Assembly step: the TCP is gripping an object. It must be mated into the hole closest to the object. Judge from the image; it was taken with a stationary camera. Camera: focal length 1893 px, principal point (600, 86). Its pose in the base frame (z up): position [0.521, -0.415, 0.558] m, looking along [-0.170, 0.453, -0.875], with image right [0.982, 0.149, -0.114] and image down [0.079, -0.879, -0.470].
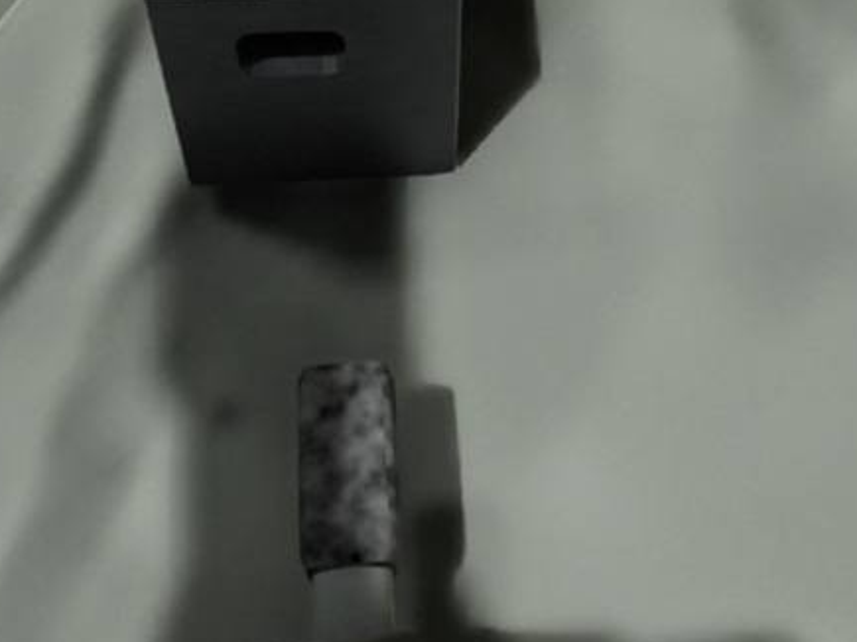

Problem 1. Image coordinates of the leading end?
(346, 369)
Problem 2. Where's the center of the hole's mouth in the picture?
(291, 54)
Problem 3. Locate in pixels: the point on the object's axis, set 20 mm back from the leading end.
(352, 579)
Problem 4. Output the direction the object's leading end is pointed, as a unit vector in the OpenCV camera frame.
[-0.09, -0.87, 0.49]
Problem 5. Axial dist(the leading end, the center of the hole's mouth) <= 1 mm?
No
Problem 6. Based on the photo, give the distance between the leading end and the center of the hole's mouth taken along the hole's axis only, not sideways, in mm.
31 mm
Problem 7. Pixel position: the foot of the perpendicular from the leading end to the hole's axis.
(294, 345)
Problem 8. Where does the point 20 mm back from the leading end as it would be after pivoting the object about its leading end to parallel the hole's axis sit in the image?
(351, 579)
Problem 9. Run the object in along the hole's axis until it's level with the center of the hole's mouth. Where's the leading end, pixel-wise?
(338, 84)
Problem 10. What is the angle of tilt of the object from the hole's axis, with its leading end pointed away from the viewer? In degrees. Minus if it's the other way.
0
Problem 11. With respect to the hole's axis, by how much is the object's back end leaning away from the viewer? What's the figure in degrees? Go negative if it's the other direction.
0
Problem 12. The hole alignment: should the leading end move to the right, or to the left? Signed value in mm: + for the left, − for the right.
5
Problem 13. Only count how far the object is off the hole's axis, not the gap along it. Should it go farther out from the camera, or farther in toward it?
Farther in toward the camera, 6 mm.
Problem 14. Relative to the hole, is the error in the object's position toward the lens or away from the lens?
Away from the lens
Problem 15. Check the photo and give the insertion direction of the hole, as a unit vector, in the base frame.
[-0.24, 0.97, 0.00]
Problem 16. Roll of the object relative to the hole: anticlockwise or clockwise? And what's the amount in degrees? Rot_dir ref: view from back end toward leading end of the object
Anticlockwise, 3°
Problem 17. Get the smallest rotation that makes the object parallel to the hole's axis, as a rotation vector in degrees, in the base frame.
[0, 0, 0]
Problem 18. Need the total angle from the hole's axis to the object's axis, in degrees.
1°
